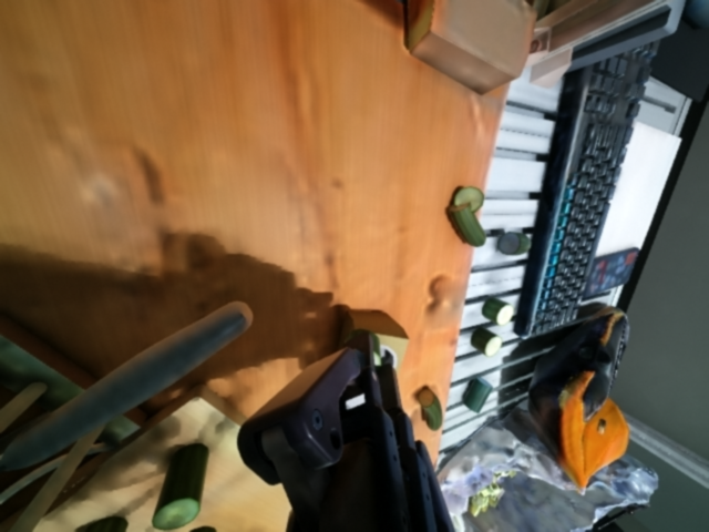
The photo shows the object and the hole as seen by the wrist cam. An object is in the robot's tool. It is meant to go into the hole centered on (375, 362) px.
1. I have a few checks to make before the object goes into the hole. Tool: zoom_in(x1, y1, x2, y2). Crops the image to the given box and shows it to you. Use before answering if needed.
zoom_in(290, 250, 430, 390)
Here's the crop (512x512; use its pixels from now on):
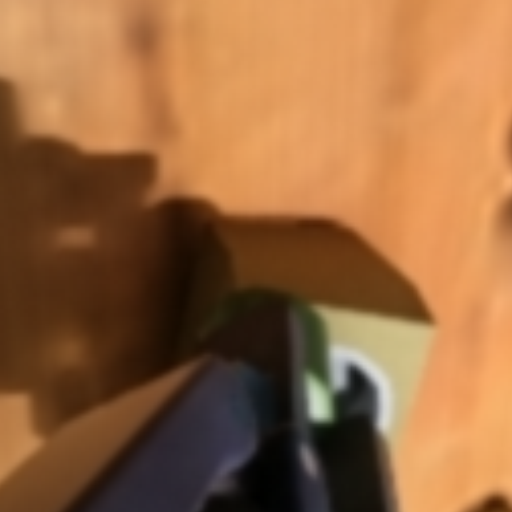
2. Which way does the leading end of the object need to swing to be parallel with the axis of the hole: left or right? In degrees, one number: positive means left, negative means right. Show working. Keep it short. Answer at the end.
Leading end at (263,342)
10 mm back along its center line: (261,371)
If it were straight, that would be at (268,368)
The difference has a component of 7.0 px left
At about 4.52 px/mm, that's 7.0 / 4.52 = 1.5 mm
Its back end leans asin(1.5 / 10) = 9° that way, so its leading end points right
Answer: 9
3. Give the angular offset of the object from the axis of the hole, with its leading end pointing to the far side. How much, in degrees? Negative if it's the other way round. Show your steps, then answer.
If it were straight, the object would be seen about 34° from end-on
It's seen about 37° from end-on
Its back end leans 37 - 34 = 3° to the far side, so its leading end points to the near side
Answer: -3
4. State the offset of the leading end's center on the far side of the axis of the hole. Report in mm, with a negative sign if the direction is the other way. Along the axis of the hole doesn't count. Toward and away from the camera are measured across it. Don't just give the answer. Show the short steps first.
Leading end at (263,342), hole at (314,412)
Gap along the axis ≈ 3.7 mm
Pushed straight in, it lands at (261,334)
Its miss has a component of 88.3 px to the near side
Scale that way ≈ 3.59 px/mm
Offset = 88.3 / 3.59 = 24.6 mm
Answer: -24.6
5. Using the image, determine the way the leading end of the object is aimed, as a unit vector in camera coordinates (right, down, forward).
[0.06, -0.32, 0.94]
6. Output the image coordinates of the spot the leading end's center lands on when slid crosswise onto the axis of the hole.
(316,422)
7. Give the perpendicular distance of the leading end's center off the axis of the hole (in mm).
25.9
